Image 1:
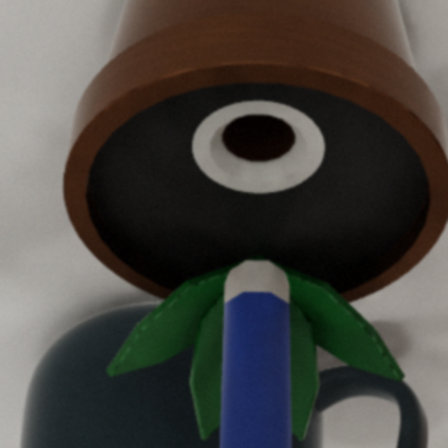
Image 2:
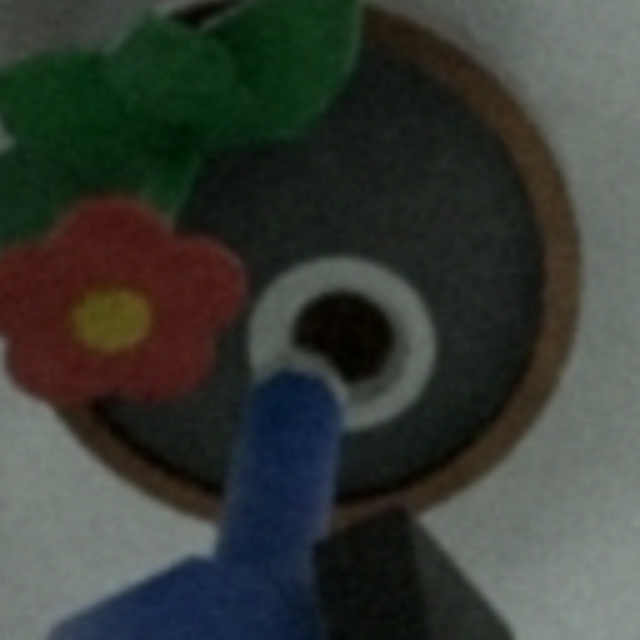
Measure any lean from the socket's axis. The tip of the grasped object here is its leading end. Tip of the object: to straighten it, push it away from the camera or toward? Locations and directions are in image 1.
Toward

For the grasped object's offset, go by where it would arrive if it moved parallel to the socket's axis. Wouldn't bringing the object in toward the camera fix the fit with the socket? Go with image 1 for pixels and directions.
Yes

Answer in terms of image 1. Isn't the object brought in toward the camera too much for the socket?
No

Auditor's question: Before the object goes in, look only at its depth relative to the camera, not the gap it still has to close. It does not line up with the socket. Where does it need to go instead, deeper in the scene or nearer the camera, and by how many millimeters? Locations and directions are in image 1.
Nearer the camera, 5.0 mm
